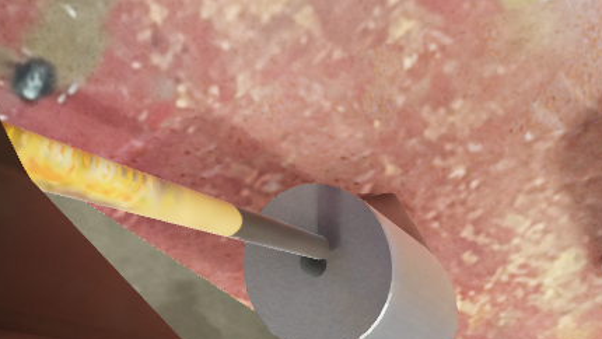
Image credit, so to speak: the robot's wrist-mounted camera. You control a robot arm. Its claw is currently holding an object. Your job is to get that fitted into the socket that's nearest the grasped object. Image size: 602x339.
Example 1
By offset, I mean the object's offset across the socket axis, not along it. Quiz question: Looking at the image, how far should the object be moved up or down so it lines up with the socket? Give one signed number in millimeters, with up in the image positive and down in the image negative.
-5 mm

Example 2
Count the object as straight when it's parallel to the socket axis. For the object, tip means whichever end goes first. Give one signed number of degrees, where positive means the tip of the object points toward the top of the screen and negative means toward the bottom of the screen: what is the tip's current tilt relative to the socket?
6.9

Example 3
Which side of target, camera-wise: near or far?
Near.

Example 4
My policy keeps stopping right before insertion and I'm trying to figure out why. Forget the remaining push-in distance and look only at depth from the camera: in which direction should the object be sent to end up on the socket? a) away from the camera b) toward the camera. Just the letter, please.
a

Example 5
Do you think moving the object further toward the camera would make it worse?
Yes
